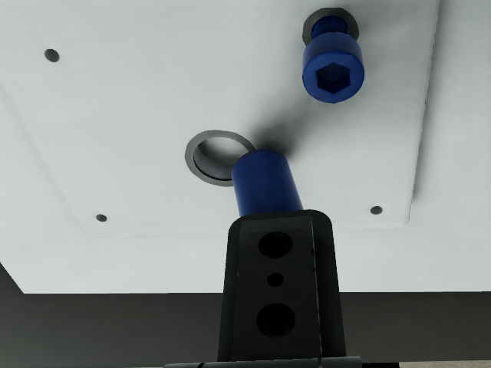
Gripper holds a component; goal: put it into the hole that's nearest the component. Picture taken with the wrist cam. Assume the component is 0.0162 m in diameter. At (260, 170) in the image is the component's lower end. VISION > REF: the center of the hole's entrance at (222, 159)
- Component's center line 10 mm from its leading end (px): (266, 194)
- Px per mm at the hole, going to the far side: 2.5
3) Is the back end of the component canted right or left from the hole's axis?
Right
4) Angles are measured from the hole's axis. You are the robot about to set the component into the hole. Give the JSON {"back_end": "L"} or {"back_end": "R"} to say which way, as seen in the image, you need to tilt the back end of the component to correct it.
{"back_end": "L"}
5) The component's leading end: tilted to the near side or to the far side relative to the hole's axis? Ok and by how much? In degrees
3.9° to the far side
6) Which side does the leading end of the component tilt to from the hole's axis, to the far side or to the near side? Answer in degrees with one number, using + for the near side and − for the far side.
-3.9
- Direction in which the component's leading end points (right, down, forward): [-0.15, -0.66, 0.73]
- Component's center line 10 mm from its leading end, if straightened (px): (257, 196)
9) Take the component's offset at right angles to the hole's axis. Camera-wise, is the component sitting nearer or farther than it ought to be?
nearer
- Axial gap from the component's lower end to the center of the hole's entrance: 6 mm
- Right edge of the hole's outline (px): (251, 163)
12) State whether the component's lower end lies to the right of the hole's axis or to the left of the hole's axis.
Right
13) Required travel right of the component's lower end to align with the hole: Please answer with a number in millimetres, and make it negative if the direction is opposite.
-11
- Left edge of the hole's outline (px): (192, 156)
